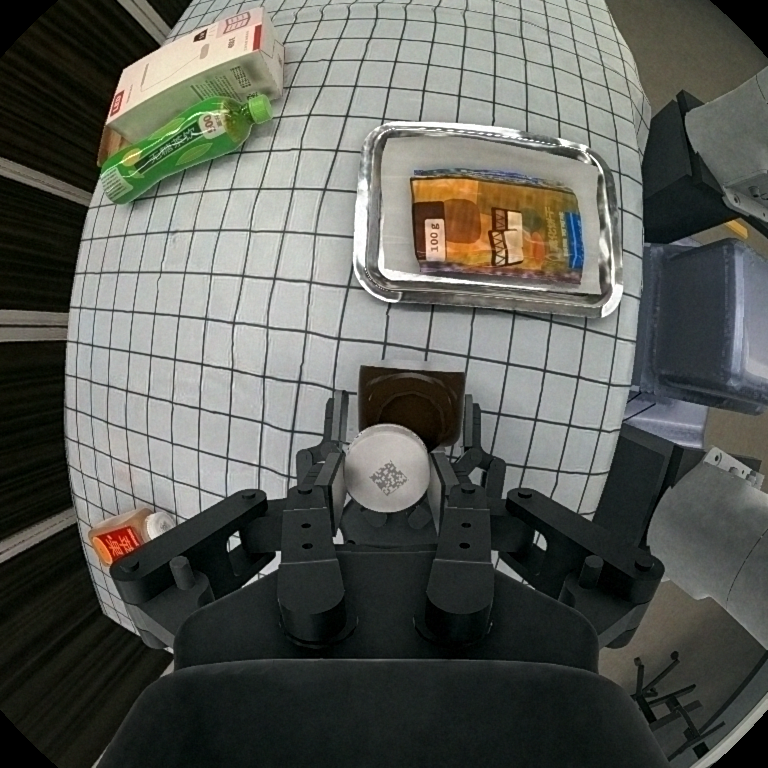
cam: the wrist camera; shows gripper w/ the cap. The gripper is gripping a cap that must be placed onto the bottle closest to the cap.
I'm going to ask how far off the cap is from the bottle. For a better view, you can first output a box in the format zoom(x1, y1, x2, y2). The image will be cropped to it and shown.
zoom(270, 370, 510, 610)
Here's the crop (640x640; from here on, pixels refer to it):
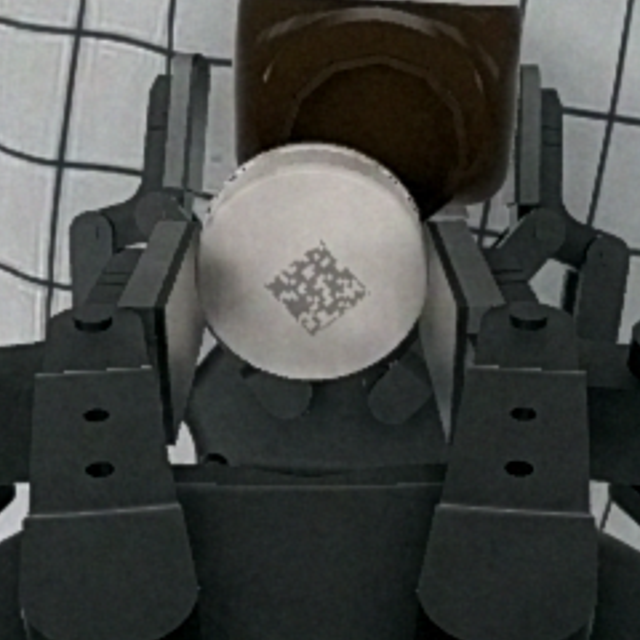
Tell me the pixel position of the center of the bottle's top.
(373, 150)
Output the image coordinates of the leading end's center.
(312, 251)
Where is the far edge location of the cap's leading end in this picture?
(301, 350)
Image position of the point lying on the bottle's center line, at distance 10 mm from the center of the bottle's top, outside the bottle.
(373, 163)
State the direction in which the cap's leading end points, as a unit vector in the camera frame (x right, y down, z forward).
[0.02, -0.12, 0.99]
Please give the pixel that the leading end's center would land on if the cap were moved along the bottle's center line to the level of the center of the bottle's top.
(314, 241)
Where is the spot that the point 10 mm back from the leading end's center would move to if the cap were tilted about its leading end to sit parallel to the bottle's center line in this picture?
(308, 271)
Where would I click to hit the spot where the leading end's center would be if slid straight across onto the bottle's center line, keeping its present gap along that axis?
(373, 157)
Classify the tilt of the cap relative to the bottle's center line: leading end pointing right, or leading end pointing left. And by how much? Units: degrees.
3 deg left
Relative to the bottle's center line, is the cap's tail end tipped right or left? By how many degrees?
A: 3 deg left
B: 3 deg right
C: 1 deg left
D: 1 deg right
B
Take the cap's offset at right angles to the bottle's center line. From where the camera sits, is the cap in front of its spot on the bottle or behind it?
behind
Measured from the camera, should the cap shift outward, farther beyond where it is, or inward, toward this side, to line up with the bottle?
Inward
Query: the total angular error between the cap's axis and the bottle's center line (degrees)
3
